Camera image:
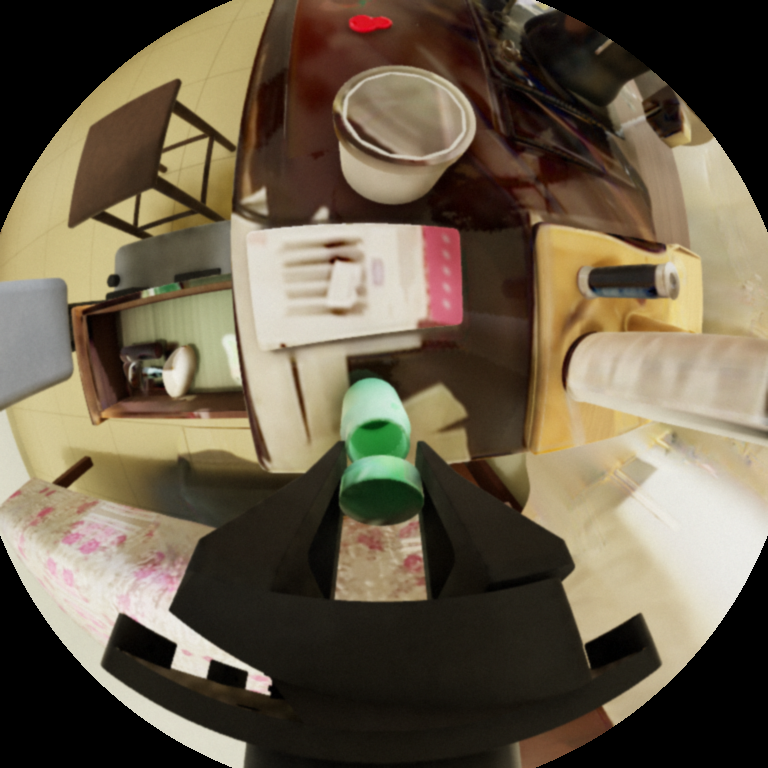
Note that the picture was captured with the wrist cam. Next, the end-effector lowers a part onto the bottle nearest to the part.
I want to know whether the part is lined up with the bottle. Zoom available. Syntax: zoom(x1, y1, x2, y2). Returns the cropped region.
zoom(300, 380, 460, 540)
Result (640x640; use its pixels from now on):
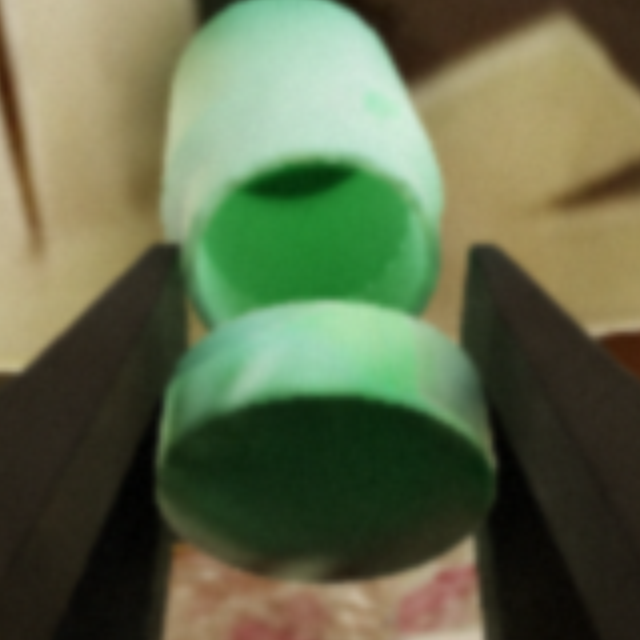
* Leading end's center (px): [325, 407]
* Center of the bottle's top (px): [313, 269]
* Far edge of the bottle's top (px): [331, 375]
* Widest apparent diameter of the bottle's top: 261 px
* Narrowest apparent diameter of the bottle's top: 224 px
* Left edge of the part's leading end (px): [168, 416]
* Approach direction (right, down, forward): [-0.10, -0.28, 0.95]
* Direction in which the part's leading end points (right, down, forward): [-0.01, -0.51, 0.86]
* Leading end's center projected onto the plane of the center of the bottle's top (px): [317, 359]
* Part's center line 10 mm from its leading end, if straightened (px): [336, 474]

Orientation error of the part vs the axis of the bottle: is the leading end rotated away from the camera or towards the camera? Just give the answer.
Towards

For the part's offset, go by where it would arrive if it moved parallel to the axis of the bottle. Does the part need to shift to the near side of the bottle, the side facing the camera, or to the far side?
near

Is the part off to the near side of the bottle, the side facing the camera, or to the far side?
far

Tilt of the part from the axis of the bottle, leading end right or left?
Right

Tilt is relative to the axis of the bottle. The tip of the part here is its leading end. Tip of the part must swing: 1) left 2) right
1
